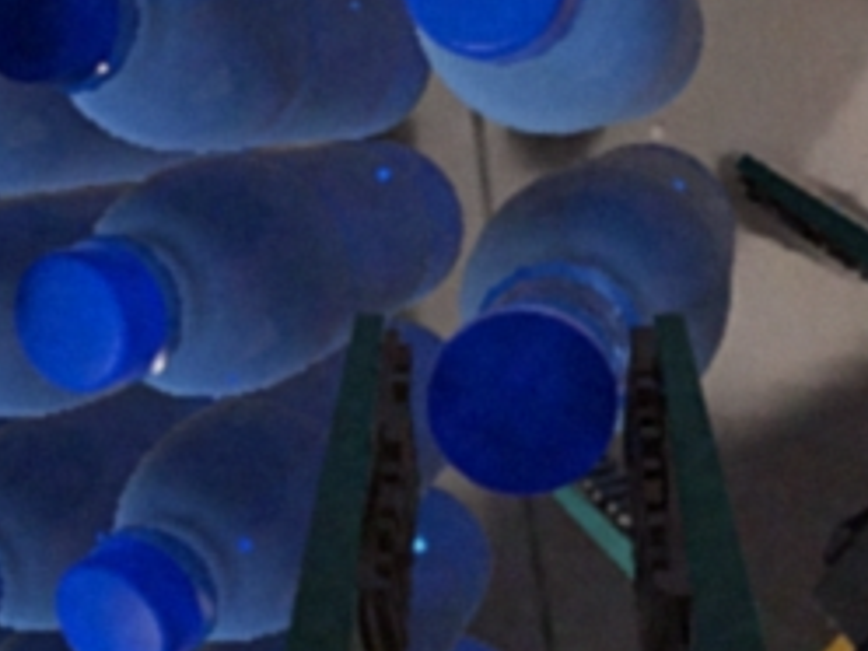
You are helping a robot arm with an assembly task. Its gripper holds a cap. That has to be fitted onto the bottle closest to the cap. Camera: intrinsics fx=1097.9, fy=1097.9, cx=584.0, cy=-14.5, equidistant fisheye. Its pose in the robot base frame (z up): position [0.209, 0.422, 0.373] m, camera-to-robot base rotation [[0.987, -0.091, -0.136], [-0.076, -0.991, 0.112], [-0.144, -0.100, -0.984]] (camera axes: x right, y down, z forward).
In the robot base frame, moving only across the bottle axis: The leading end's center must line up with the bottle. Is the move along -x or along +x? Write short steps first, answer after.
Move right ≈ 1.9 mm, along [1.00, -0.08, 0.00]
Move toward the bottom of the picture ≈ -2.8 mm, along [-0.08, -1.00, 0.00]
x: 1.9 × 1.0 + -2.8 × -0.08 = 2.1 mm
=> +x

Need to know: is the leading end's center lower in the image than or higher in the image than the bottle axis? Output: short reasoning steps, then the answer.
Leading end at (522, 394), bottle at (542, 368)
Gap along the axis ≈ 6.3 mm
Pushed straight on, it lands at (530, 384)
Its miss has a component of 16.7 px toward the bottom of the picture
Scale that way ≈ 5.87 px/mm
Offset = 16.7 / 5.87 = 2.8 mm
=> lower

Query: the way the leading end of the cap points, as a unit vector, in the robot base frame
[-0.21, -0.14, -0.97]

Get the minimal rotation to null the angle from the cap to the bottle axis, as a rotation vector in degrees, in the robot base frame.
[8, -12, 0]

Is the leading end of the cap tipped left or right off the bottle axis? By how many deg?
left, 11°

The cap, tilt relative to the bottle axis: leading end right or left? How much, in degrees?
left, 11°

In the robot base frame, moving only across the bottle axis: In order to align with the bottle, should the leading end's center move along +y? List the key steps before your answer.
Move right ≈ 1.9 mm, along [1.00, -0.08, 0.00]
Move toward the bottom of the picture ≈ -2.8 mm, along [-0.08, -1.00, 0.00]
y: 1.9 × -0.08 + -2.8 × -1.0 = 2.6 mm
=> yes

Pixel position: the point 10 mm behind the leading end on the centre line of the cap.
(522, 402)

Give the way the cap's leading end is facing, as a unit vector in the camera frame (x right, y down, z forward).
[-0.06, 0.25, 0.97]

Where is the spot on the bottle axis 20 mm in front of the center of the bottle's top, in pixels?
(516, 401)

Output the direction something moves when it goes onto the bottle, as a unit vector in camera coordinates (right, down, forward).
[0.14, 0.10, 0.98]

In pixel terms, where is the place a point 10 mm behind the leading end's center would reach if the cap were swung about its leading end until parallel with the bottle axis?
(509, 412)

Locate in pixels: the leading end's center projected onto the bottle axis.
(534, 378)
